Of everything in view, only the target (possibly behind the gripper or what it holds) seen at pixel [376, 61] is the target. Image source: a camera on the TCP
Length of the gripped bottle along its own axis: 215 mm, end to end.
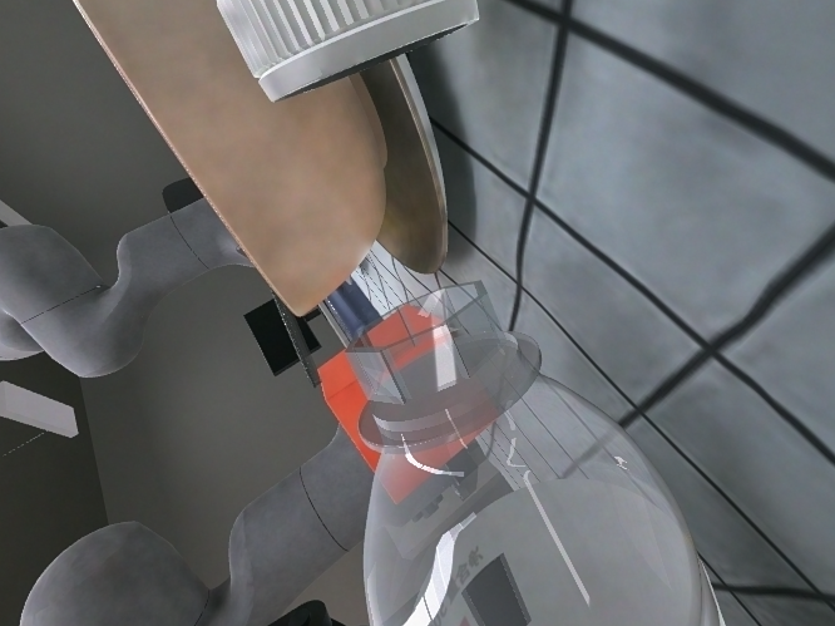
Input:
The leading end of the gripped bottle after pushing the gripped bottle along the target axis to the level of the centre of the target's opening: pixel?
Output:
(304, 88)
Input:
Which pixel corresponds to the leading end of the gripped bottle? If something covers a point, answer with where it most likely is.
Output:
(417, 313)
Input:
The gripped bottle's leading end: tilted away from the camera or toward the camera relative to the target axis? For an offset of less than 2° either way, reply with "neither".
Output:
away
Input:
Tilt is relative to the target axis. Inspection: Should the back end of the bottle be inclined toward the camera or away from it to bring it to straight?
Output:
The back end should be inclined 16° away from the camera.
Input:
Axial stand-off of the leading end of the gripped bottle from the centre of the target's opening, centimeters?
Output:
3.47 cm
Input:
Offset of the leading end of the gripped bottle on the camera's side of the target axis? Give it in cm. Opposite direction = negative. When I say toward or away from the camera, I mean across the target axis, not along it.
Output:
0.52
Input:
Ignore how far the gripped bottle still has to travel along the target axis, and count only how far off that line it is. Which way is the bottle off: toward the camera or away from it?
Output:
Toward the camera, 5.2 mm.
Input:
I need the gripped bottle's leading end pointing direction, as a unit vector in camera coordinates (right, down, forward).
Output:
[-0.37, -0.91, -0.19]
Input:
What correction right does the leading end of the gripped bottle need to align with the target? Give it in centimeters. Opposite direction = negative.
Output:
0.97
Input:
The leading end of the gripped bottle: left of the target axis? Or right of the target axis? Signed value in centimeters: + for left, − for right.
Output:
0.97
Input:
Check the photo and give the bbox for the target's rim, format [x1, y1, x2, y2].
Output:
[284, 23, 467, 98]
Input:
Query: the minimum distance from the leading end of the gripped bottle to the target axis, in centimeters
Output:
1.10 cm
